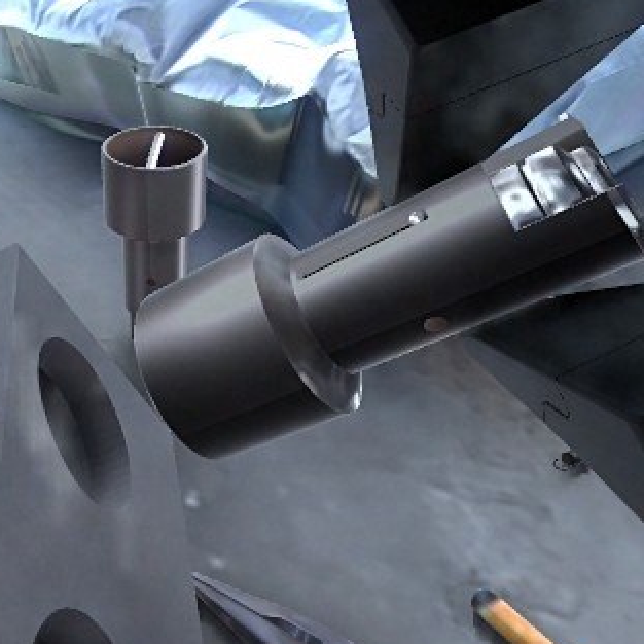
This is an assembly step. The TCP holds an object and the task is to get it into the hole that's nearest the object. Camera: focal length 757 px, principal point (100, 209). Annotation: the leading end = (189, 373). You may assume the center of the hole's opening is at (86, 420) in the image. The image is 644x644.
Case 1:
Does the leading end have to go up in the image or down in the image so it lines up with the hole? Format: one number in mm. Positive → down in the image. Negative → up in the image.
+0.4
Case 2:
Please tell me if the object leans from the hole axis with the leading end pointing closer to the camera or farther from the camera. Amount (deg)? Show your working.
If it were straight, the object would be seen about 77° from end-on
It's seen about 60° from end-on
Its back end leans 77 - 60 = 17° closer to the camera, so its leading end points farther from the camera
Final answer: farther, 17°
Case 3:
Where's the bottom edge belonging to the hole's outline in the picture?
(122, 508)
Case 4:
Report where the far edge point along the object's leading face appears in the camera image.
(226, 357)
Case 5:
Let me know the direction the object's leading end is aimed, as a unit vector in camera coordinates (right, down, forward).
[-0.74, 0.46, 0.50]
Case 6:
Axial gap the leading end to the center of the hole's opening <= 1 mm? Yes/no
no
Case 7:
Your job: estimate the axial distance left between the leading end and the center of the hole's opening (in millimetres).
25.4 mm
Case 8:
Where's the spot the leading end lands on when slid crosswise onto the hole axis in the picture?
(186, 376)
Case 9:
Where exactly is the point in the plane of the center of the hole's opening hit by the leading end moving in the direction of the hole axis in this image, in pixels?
(92, 416)
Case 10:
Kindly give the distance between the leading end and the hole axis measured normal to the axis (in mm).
4.1 mm
